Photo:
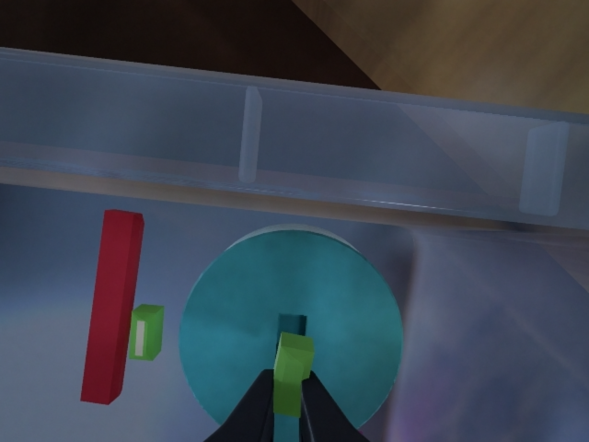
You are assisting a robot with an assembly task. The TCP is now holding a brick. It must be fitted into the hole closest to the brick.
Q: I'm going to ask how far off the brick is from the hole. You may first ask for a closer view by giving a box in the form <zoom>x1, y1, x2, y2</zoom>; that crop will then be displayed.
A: <zoom>240, 290, 370, 420</zoom>
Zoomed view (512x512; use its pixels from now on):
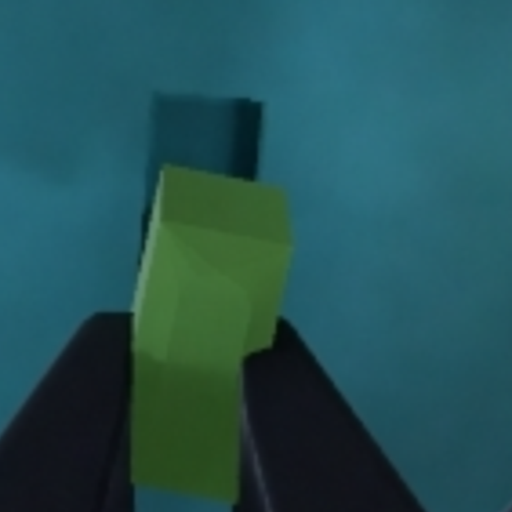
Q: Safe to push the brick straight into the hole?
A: Not yet. Roll the brick 7 deg anticlockwise, as seen from its rear end. Then guide it straight in.
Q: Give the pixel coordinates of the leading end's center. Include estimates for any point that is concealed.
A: [198, 295]
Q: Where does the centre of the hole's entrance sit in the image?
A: [200, 207]
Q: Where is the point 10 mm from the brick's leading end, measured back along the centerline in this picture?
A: [198, 366]
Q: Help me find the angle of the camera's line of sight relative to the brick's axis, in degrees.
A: 23
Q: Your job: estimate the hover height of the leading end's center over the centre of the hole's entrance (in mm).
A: 18
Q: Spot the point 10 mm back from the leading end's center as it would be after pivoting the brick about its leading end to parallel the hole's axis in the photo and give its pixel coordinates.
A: [197, 361]
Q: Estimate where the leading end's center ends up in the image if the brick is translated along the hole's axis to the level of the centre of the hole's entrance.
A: [199, 202]
